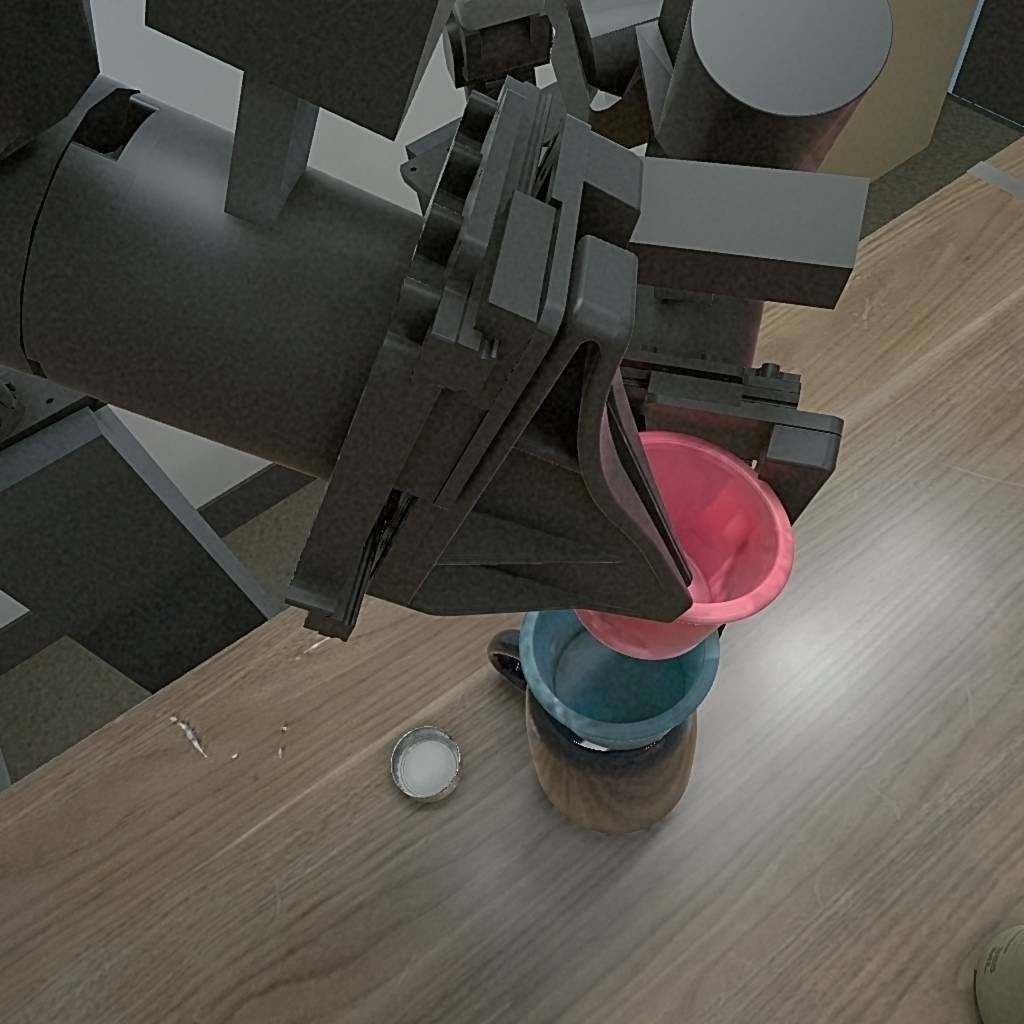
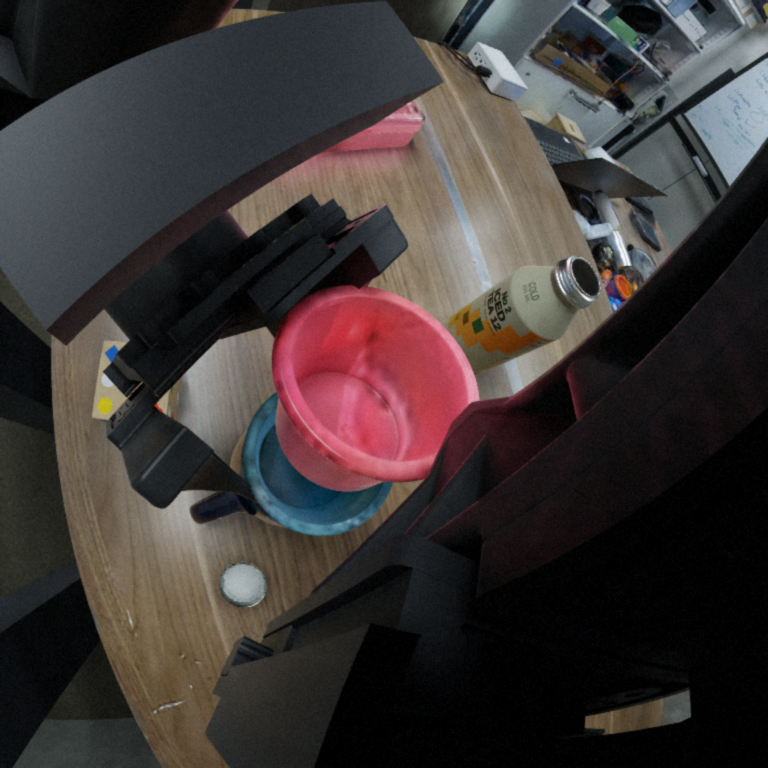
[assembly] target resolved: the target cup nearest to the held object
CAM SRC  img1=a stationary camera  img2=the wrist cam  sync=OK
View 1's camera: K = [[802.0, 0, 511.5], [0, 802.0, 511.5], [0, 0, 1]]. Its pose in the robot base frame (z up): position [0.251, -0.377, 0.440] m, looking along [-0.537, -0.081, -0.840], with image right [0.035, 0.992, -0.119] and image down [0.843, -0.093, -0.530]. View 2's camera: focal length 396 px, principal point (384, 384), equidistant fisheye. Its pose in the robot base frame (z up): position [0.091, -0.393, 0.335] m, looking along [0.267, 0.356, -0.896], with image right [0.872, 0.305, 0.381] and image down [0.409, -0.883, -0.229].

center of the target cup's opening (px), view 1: (617, 639)
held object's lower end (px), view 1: (640, 591)
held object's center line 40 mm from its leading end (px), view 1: (678, 528)
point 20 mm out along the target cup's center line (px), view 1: (617, 617)
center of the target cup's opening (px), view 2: (323, 456)
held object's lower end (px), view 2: (339, 428)
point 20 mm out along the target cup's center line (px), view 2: (335, 453)
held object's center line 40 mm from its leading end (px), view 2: (379, 378)
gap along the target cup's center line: 30.9 mm
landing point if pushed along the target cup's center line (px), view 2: (321, 436)
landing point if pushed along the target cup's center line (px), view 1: (638, 627)
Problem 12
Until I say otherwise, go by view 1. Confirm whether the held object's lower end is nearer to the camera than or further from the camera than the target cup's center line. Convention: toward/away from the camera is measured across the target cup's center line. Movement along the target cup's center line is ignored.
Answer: further
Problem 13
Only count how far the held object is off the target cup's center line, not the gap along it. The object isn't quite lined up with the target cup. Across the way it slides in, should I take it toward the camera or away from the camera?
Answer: toward
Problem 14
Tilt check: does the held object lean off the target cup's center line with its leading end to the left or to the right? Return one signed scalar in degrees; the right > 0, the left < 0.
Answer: -16.1
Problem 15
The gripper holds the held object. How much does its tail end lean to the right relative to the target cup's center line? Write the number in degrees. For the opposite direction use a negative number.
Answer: 16.1
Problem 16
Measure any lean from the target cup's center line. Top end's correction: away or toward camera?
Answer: toward
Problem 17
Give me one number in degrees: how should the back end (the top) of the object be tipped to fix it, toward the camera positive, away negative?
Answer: +5.0°
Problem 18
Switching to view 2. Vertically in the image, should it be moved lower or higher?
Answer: Lower
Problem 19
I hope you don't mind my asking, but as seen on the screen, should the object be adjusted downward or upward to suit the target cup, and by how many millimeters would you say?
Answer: Downward, 9.4 mm
